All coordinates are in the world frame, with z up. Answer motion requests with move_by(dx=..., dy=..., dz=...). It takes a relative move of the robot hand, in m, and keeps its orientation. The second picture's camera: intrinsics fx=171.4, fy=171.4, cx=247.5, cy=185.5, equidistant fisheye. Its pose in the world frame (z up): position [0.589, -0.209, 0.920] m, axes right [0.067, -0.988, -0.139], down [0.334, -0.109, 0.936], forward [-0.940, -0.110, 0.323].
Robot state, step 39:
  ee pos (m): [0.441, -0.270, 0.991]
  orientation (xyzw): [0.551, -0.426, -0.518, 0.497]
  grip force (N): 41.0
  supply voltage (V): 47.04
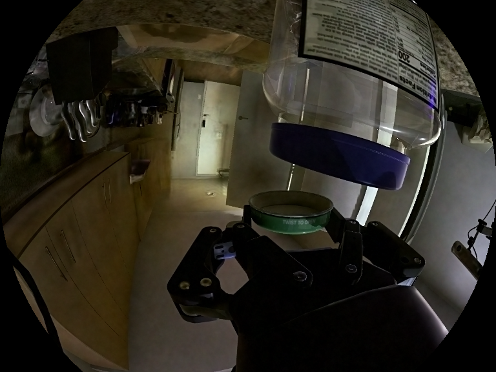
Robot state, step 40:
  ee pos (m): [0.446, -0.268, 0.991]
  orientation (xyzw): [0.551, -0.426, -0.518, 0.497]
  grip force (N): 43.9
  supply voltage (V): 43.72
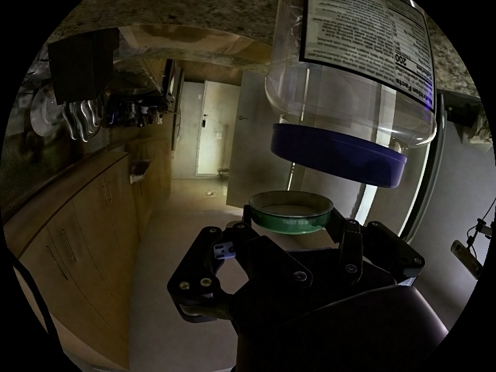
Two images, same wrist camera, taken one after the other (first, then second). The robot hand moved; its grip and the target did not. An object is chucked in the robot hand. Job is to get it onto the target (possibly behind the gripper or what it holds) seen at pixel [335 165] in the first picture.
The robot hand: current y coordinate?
-0.268

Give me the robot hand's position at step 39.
[0.441, -0.270, 0.991]

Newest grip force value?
43.9 N

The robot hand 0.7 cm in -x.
move_by(dx=-0.007, dy=0.000, dz=0.000)
